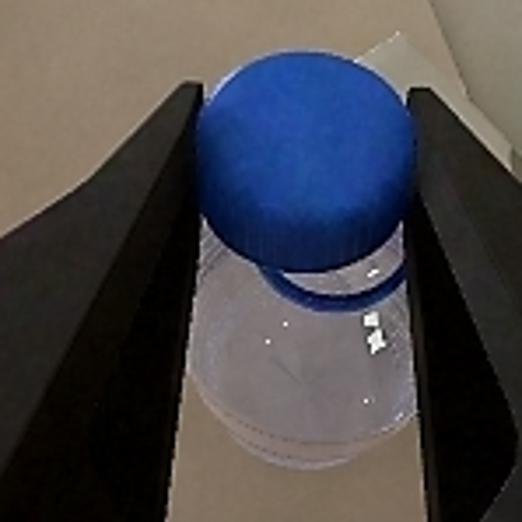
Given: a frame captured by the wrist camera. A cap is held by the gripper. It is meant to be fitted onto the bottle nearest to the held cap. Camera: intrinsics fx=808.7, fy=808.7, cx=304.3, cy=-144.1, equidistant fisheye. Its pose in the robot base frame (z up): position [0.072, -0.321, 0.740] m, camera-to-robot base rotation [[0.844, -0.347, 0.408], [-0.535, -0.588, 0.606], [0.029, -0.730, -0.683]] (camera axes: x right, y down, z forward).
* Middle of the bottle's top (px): [340, 200]
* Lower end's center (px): [303, 182]
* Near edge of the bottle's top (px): [331, 276]
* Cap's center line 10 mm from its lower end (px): [304, 141]
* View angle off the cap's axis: 32.7°
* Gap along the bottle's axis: 0.0151 m
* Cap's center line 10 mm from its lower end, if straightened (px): [305, 151]
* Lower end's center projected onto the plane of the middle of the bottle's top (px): [300, 220]
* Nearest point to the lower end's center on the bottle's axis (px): [347, 160]
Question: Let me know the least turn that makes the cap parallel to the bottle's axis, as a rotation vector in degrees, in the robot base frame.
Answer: [8, -5, 0]
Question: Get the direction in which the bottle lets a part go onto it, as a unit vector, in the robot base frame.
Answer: [0.00, 0.00, -1.00]
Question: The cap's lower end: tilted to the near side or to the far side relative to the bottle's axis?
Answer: Near side
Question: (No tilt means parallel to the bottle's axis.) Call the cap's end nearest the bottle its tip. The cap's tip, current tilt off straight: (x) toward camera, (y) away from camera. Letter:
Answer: x
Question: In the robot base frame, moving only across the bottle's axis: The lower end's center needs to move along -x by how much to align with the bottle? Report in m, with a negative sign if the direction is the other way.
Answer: -0.0072
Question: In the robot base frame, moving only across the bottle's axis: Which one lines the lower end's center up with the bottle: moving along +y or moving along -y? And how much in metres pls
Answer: -y, 0.0004 m
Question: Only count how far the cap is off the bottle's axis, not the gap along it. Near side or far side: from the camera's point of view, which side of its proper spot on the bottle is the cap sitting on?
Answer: Near side
